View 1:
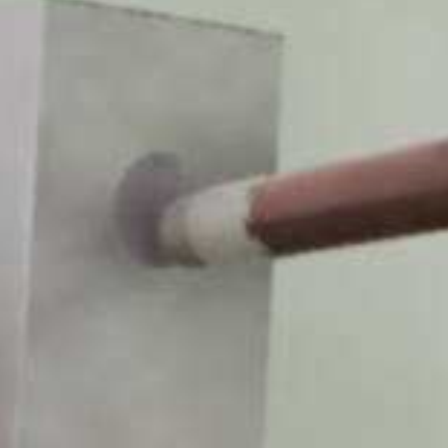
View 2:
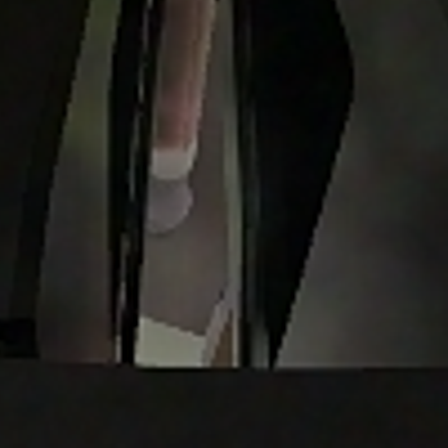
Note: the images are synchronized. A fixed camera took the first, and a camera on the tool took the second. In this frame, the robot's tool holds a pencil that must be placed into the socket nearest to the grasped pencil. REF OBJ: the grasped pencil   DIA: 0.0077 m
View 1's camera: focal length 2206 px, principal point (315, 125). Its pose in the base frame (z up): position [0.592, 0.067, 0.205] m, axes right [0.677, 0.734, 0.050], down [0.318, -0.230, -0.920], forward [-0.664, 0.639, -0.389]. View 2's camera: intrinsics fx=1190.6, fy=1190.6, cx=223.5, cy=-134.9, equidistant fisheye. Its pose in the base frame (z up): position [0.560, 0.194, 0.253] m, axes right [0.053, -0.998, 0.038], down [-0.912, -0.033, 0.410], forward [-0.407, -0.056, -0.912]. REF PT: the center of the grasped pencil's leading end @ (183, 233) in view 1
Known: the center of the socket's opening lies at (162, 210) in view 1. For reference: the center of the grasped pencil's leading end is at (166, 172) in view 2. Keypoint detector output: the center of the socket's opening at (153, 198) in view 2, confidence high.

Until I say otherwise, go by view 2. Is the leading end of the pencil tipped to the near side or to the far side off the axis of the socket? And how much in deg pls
5° to the far side
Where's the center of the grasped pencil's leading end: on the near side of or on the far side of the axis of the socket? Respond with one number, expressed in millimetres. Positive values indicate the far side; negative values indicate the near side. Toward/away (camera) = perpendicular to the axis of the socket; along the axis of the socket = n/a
2
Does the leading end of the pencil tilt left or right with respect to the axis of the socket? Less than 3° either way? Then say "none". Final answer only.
none
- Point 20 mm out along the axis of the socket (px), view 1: (287, 203)
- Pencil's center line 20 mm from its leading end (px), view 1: (310, 209)
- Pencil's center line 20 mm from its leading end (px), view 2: (171, 114)
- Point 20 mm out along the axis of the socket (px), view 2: (159, 134)
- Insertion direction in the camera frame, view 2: [-0.09, 0.68, 0.73]
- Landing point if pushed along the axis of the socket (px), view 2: (165, 187)
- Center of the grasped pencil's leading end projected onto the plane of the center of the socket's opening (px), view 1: (153, 235)
